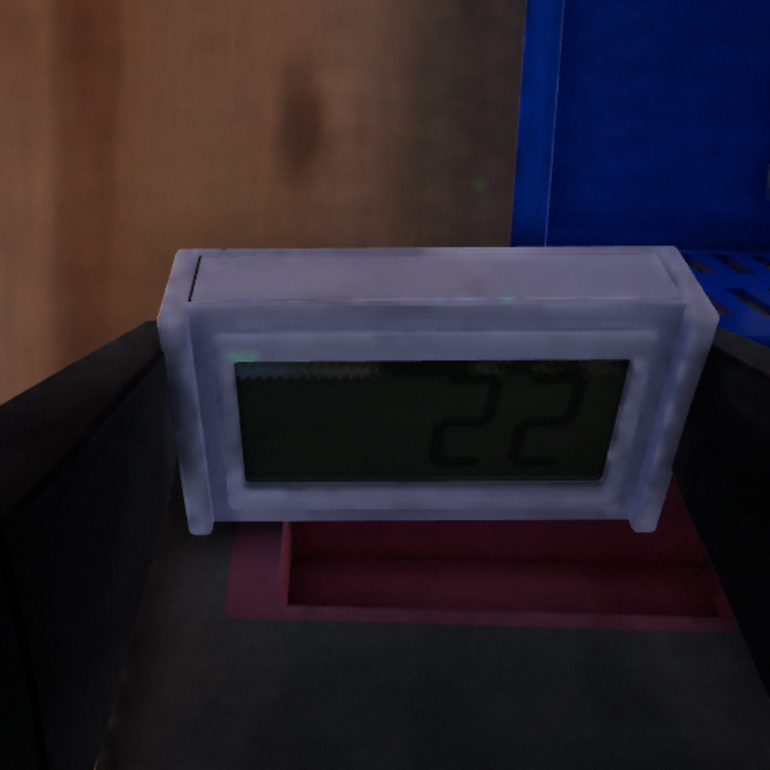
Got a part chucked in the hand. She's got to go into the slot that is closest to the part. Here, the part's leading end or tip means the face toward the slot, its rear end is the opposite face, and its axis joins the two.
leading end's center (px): (417, 492)
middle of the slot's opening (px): (524, 542)
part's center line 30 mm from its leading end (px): (430, 303)
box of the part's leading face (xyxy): [188, 452, 656, 537]
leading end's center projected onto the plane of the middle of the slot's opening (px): (415, 511)
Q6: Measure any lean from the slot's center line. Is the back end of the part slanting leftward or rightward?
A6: It slants leftward.
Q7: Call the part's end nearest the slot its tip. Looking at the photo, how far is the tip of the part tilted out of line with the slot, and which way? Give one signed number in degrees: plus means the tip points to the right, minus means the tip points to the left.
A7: 2°
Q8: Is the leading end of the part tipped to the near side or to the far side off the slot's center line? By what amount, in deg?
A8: near side, 6°
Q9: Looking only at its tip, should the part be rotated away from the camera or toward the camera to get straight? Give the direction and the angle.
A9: Away from the camera, 6°
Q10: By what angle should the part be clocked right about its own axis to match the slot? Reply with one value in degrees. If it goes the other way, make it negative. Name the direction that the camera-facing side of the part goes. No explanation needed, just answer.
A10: -2
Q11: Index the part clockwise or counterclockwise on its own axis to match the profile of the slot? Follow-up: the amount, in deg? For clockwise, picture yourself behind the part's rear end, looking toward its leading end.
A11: clockwise, 2°
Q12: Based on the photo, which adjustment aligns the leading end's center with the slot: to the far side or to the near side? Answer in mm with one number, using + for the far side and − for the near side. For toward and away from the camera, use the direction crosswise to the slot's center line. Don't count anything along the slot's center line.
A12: -1.1
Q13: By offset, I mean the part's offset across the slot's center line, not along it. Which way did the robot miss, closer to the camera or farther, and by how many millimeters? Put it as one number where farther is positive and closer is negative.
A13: +1.1 mm
